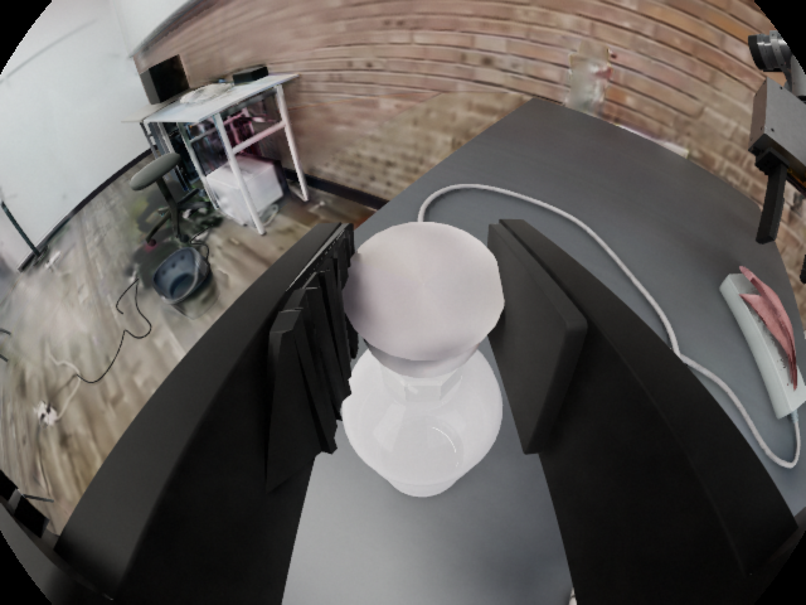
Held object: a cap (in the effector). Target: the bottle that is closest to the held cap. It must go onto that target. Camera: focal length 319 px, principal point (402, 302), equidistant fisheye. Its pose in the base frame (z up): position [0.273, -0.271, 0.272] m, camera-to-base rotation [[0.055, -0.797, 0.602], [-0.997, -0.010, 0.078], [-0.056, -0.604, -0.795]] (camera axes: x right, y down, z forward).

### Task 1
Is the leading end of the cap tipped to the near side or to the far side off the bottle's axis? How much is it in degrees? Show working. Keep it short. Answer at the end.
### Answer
Leading end at (422, 318)
10 mm back along its center line: (423, 297)
If it were straight, that would be at (422, 293)
The difference has a component of 4.4 px to the near side
At about 3.47 px/mm, that's 4.4 / 3.47 = 1.3 mm
Its rear end leans asin(1.3 / 10) = 7° that way, so its leading end points to the far side
=> 7° to the far side
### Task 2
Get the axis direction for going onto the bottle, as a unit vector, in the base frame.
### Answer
[0.00, 0.00, -1.00]
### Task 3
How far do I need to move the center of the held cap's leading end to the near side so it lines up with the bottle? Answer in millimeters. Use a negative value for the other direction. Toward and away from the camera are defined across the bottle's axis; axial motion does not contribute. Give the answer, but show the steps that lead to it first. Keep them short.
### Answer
Leading end at (422, 318), bottle at (421, 346)
Gap along the axis ≈ 15.0 mm
Pushed straight on, it lands at (423, 347)
Its miss has a component of 0.4 px to the near side
Scale that way ≈ 2.99 px/mm
Offset = 0.4 / 2.99 = 0.1 mm
=> -0.1
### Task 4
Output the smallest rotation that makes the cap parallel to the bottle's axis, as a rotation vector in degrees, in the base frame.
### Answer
[-1, 7, 0]
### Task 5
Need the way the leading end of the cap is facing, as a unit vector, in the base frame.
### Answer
[0.13, 0.02, -0.99]
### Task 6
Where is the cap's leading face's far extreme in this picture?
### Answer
(422, 267)
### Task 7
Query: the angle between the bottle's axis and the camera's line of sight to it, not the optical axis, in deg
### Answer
29
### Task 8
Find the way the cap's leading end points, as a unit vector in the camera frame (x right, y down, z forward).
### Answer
[0.05, 0.50, 0.87]
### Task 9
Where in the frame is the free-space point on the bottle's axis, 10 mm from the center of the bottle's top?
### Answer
(421, 328)
